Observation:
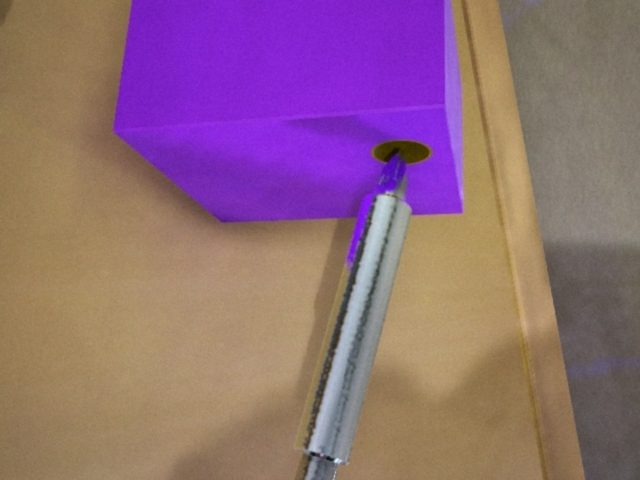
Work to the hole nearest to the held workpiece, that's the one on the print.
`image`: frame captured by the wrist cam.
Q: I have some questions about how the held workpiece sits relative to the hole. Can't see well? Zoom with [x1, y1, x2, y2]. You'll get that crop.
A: [270, 60, 540, 330]
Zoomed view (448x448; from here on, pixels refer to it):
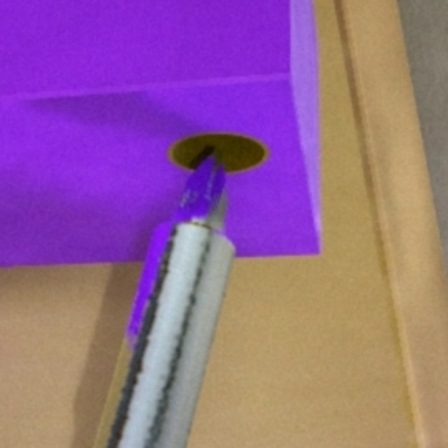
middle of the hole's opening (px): [218, 154]
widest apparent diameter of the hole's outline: 92 px
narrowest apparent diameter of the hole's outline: 38 px
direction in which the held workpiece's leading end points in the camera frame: [0.26, -0.91, 0.33]
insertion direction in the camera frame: [0.05, -0.96, 0.29]
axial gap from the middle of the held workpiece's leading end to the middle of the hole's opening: 1.4 mm
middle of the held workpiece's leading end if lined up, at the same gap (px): [217, 164]
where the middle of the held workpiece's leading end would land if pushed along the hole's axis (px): [218, 141]
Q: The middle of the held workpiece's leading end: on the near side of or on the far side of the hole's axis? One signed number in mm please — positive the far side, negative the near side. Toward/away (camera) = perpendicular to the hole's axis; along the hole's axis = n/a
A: -3.4
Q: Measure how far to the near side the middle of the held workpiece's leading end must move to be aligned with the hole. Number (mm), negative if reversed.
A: -3.4
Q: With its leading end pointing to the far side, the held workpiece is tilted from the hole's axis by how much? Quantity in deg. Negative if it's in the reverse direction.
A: +4
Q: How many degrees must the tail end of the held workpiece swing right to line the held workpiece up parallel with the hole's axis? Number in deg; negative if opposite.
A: +12
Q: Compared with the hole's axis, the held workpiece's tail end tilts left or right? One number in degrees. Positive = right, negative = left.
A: -12
